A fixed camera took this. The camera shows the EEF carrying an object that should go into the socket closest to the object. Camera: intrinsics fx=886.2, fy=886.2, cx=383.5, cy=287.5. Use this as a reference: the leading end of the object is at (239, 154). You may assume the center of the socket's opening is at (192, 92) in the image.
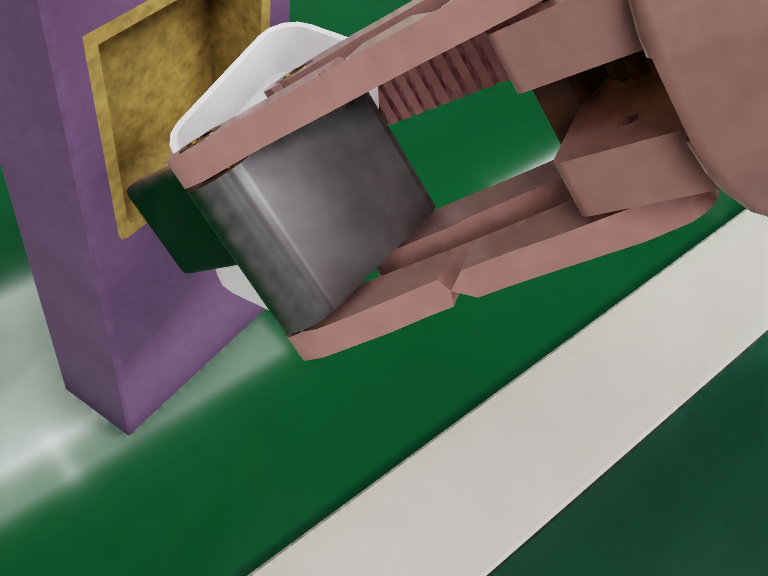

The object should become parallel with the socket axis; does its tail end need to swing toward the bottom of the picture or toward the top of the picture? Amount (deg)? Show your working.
Leading end at (239, 154)
10 mm back along its center line: (277, 169)
If it were straight, that would be at (274, 174)
The difference has a component of 5.5 px toward the top of the picture
At about 4.58 px/mm, that's 5.5 / 4.58 = 1.2 mm
Its tail end leans asin(1.2 / 10) = 7° that way, so its leading end points toward the bottom of the picture
Final answer: 7° down
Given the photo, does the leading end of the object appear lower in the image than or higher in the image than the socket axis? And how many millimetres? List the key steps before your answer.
Leading end at (239, 154), socket at (192, 92)
Gap along the axis ≈ 17.7 mm
Pushed straight in, it lands at (180, 119)
Its miss has a component of 29.4 px toward the bottom of the picture
Scale that way ≈ 4.41 px/mm
Offset = 29.4 / 4.41 = 6.7 mm
Final answer: 6.7 mm lower
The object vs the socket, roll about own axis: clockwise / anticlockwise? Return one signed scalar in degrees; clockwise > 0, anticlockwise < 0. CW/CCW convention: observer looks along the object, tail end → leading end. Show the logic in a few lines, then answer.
Across its leading end, its midline runs from (190, 210) to (284, 102)
Matched to the socket, that would run from (187, 200) to (286, 112)
So it's rolled about 10° anticlockwise
Final answer: -10
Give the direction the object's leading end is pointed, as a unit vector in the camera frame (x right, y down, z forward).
[-0.87, -0.39, 0.31]
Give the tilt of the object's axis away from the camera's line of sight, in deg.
60
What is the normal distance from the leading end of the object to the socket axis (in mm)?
6.7
